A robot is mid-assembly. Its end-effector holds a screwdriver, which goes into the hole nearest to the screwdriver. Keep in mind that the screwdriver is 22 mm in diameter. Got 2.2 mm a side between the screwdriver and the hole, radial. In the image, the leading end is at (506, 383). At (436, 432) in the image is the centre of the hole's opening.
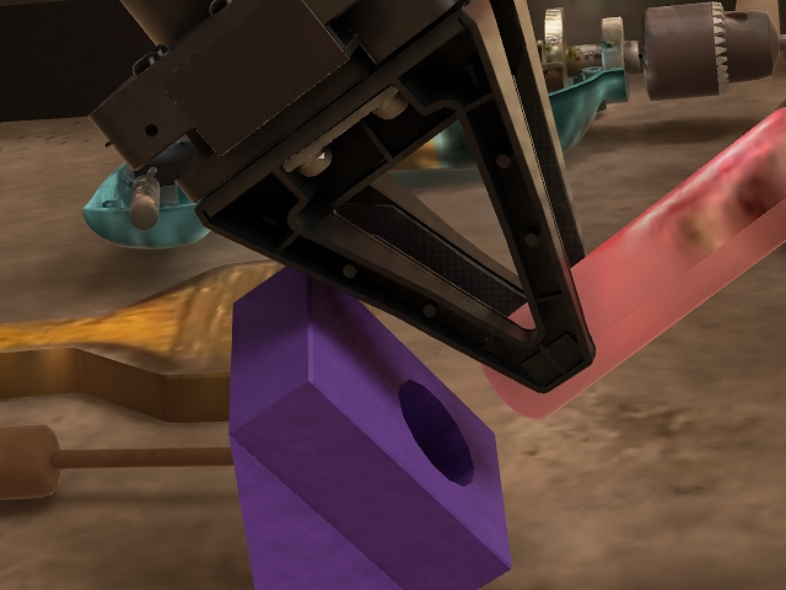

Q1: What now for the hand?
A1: Swing the screwdriver's tail end 4° toward the bottom of the picture, pivoting on its leading end. Shift the screwdriver 2 mm to the near side. Then push it straight in.
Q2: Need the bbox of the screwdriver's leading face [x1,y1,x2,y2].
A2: [473, 344, 538, 423]
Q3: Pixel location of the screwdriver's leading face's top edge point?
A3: (477, 344)
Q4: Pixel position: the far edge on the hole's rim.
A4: (454, 420)
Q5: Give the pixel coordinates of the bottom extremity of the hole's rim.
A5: (470, 484)
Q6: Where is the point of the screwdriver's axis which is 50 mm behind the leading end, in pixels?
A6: (691, 244)
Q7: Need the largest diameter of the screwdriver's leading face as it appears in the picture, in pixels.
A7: 96 px
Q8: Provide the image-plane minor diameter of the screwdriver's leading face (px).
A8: 33 px
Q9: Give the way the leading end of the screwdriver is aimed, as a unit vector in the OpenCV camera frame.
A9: [-0.73, 0.58, 0.36]
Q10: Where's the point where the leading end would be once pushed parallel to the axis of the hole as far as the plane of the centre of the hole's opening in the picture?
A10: (438, 427)
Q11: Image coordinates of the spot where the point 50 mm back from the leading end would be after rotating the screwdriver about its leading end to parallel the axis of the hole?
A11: (703, 257)
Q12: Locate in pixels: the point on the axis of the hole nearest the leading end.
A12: (505, 388)
